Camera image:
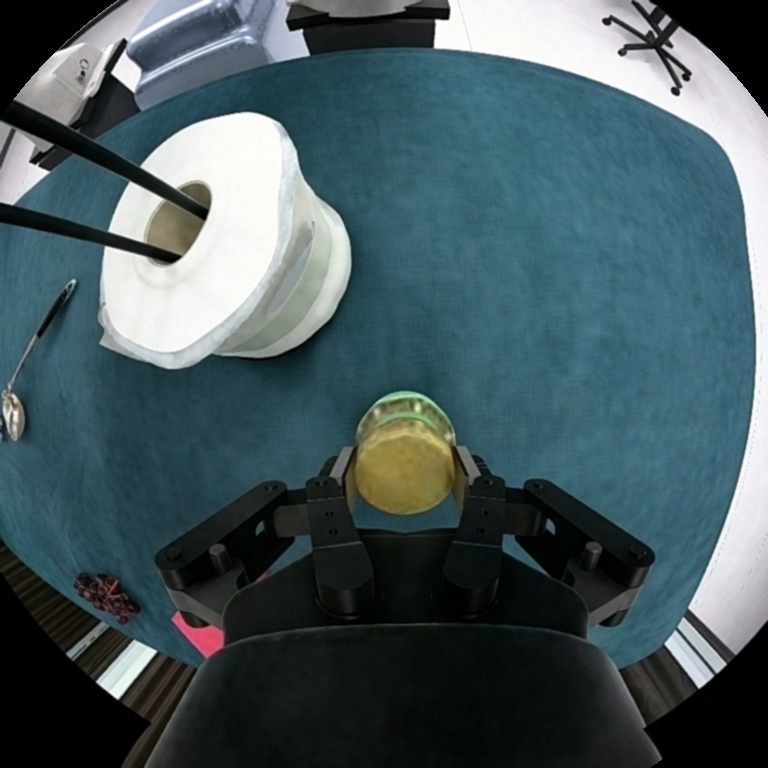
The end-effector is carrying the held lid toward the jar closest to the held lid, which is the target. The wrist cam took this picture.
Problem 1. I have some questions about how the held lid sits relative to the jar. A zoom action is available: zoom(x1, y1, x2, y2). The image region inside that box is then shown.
zoom(300, 330, 470, 500)
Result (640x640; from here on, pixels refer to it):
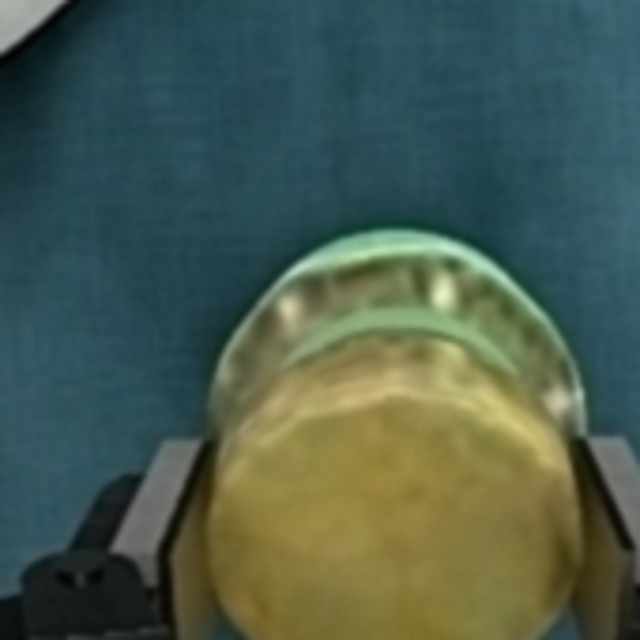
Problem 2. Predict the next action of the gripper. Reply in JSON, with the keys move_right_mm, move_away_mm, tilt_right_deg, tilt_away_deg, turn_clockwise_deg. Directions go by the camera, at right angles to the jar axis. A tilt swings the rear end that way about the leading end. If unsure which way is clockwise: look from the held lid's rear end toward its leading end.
{"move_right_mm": 0.6, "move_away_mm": 0.1, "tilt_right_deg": 0, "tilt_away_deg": -15, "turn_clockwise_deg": 0}
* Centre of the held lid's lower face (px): (393,492)
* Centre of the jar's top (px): (397,474)
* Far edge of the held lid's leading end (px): (394,626)
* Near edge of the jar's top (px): (395,324)
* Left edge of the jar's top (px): (244,475)
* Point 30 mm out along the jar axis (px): (398,557)
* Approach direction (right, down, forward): [0.06, -0.10, 0.99]
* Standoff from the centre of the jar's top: 8 mm
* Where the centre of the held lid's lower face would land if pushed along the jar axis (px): (393,473)
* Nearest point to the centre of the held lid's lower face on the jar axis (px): (397,493)
